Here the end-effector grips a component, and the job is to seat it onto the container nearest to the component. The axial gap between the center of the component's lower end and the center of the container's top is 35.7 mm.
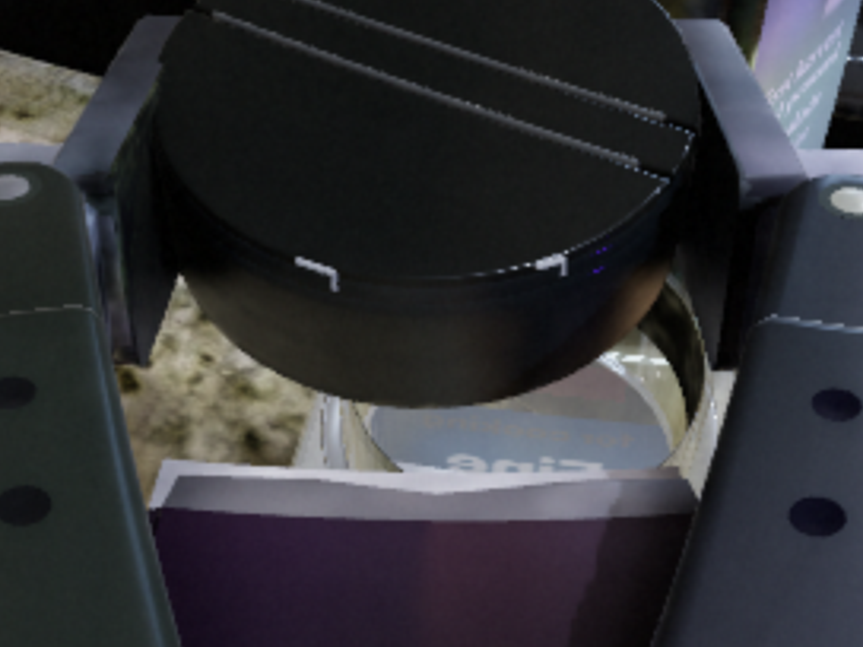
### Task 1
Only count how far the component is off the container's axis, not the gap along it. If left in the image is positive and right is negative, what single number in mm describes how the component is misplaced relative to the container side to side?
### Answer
+13 mm
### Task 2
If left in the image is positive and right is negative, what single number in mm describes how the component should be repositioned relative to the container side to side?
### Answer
-13 mm
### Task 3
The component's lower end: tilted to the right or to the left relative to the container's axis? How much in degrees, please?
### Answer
0.5° left
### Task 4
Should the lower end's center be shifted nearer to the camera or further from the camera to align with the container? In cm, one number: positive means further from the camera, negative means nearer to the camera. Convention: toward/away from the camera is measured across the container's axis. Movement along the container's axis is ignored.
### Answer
0.4
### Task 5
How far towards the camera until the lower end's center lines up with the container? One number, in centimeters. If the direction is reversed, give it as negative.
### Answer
-0.4
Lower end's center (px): (425, 203)
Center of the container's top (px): (527, 356)
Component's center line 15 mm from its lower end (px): (425, 102)
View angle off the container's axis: 34.7°
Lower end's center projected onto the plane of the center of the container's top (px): (426, 378)
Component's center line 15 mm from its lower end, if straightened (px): (423, 105)
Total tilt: 1.5°
